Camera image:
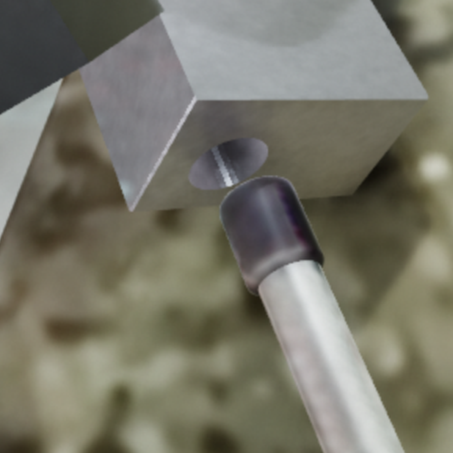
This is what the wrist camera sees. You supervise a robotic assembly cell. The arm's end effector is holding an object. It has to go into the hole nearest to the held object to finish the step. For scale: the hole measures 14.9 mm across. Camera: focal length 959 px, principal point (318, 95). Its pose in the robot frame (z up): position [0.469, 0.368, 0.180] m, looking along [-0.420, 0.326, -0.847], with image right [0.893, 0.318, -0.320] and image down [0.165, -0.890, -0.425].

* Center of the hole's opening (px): (228, 164)
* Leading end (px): (254, 196)
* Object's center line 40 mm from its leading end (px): (341, 405)
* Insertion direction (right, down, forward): [-0.40, -0.75, 0.53]
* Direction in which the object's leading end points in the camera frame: [-0.37, -0.75, 0.55]
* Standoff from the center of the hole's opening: 6 mm
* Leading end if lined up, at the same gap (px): (240, 191)
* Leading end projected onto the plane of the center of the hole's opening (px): (242, 170)
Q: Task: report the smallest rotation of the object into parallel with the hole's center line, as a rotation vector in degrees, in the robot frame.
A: [1, 1, 1]
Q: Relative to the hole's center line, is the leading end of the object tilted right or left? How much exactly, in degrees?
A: Right, 1 degree
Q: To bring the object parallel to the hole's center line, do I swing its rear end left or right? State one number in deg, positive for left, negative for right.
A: -1
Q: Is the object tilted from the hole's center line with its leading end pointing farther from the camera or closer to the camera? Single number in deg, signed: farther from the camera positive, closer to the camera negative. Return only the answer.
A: 1
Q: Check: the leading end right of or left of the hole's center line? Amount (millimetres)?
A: Right, 2 mm
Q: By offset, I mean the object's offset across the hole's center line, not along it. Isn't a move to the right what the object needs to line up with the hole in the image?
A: No
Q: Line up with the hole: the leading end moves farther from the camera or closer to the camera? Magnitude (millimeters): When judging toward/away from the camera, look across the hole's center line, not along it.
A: Closer, 4 mm
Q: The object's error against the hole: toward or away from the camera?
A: Away
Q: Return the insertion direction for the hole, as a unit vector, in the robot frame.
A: [-0.70, 0.72, 0.00]
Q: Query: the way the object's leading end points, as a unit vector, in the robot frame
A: [-0.69, 0.73, -0.03]
